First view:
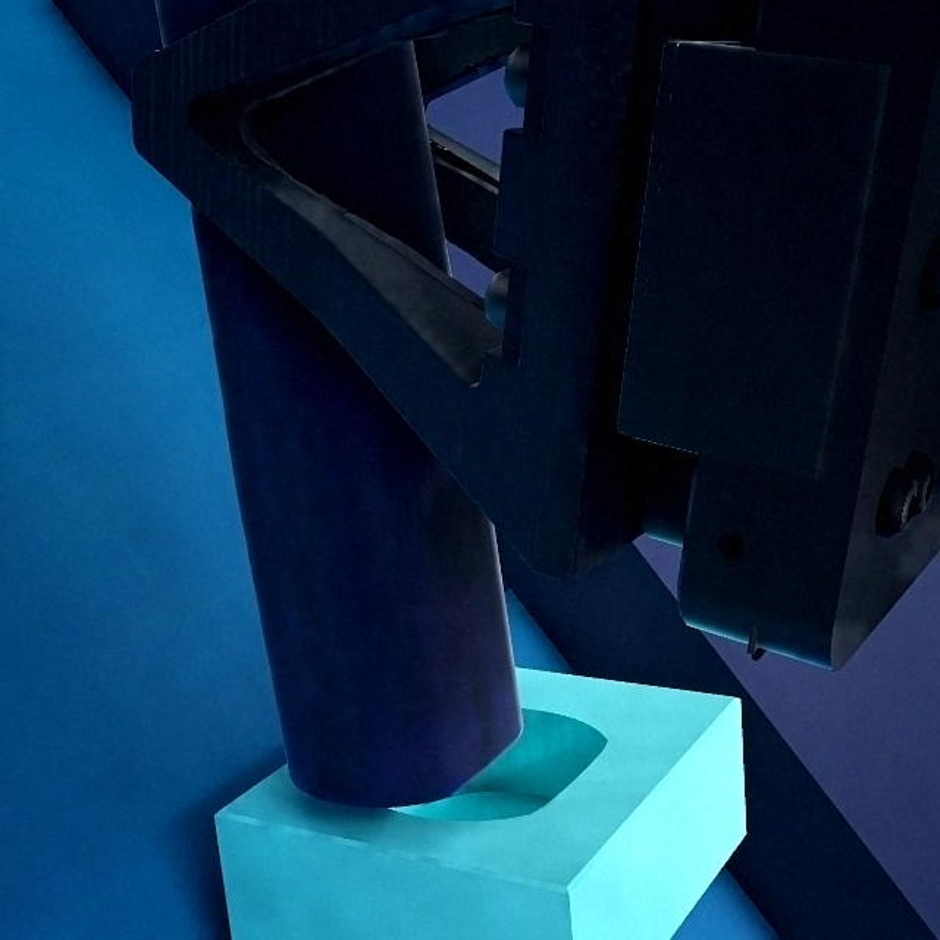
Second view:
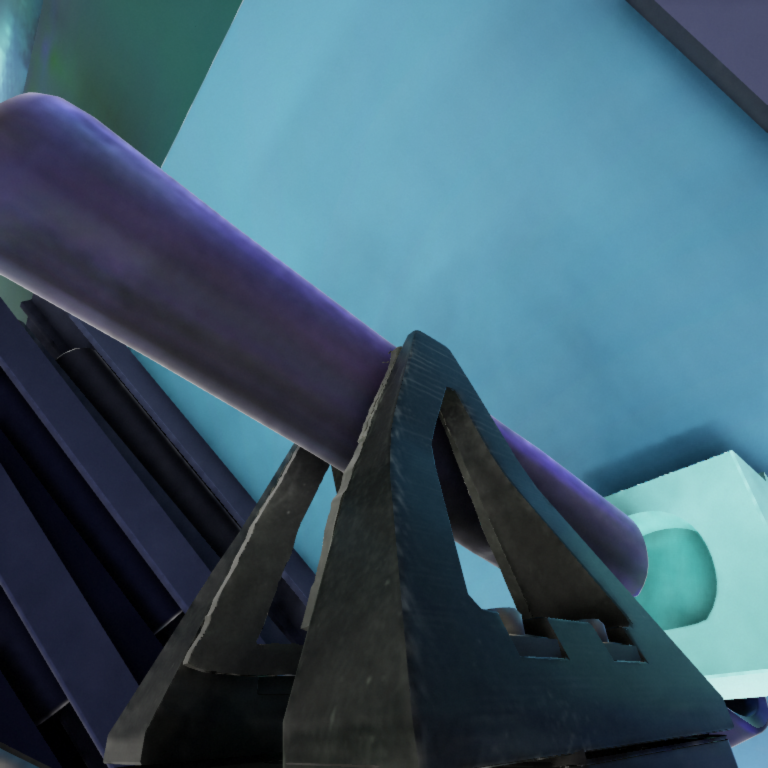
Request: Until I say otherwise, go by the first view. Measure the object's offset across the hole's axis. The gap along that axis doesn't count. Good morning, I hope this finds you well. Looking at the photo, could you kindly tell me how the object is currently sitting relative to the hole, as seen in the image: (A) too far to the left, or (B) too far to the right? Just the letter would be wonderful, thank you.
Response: A

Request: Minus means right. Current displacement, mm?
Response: 11 mm

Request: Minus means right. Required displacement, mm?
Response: -11 mm

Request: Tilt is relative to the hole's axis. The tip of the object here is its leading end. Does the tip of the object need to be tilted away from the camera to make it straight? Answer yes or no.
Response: yes

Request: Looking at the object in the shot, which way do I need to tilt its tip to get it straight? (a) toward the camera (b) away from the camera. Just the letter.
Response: b

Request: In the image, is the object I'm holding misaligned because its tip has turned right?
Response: Yes

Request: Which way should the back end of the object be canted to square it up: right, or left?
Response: It should be canted right.

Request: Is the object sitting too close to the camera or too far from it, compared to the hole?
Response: Too close
